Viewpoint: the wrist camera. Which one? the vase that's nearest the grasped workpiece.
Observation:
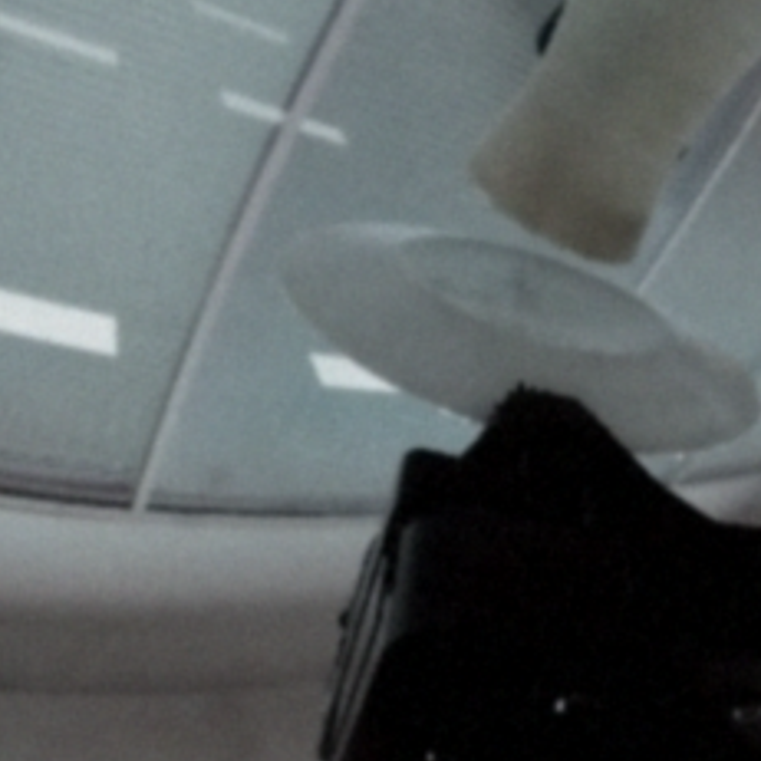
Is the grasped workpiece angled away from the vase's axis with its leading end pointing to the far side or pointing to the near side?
Far side
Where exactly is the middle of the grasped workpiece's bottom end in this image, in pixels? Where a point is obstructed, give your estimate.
(535, 288)
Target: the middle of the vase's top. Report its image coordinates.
(549, 208)
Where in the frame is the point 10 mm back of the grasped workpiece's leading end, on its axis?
(526, 316)
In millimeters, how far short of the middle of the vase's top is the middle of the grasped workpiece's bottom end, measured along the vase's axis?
24.6 mm
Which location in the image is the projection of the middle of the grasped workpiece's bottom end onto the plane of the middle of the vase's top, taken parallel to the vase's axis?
(575, 223)
